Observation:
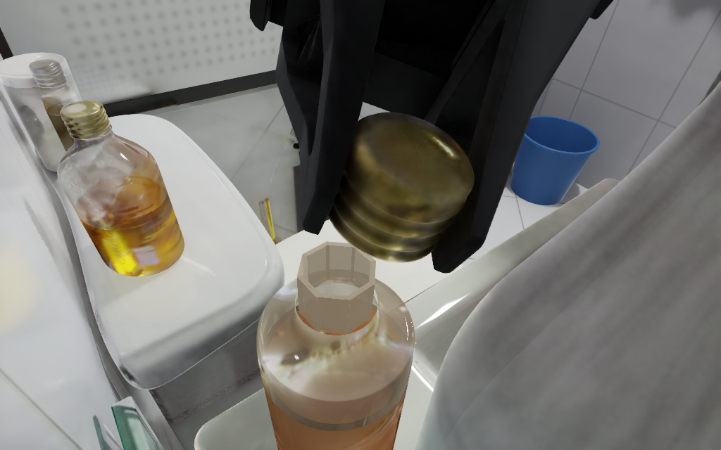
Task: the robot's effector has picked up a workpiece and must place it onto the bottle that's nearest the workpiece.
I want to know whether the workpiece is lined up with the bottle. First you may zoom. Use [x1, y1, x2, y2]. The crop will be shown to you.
[300, 80, 610, 390]
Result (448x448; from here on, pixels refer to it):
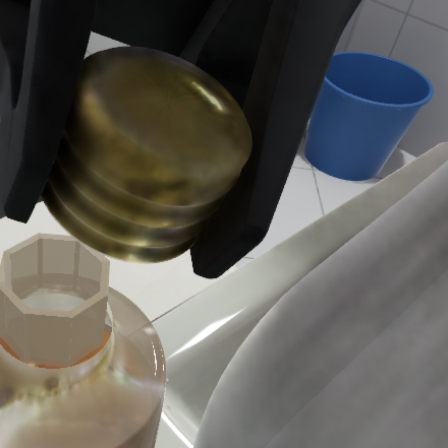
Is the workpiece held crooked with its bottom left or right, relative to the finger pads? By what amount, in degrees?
right, 1°
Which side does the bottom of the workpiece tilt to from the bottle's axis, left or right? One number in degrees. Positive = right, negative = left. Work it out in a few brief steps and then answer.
Bottom at (122, 192)
10 mm back along its center line: (147, 145)
If it were straight, that would be at (128, 137)
The difference has a component of 18.6 px right
At about 7.19 px/mm, that's 18.6 / 7.19 = 2.6 mm
Its upper end leans asin(2.6 / 10) = 15° that way, so its bottom points left
Answer: -15
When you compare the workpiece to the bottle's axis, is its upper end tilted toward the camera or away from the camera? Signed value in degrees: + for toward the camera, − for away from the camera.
6
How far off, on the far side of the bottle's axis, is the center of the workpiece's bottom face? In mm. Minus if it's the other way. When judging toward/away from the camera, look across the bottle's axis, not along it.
-2.8
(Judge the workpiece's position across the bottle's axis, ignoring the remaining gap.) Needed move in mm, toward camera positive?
-2.8 mm
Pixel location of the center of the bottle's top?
(54, 272)
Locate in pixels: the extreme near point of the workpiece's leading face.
(118, 260)
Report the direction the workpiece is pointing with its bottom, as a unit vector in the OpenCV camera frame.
[-0.31, 0.64, 0.71]
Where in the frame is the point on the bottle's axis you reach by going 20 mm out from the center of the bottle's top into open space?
(57, 184)
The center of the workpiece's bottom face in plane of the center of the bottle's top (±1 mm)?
no
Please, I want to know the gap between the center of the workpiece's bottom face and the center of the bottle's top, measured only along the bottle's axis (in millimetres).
21.8 mm
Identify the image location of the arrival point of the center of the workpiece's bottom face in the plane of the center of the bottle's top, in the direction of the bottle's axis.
(110, 288)
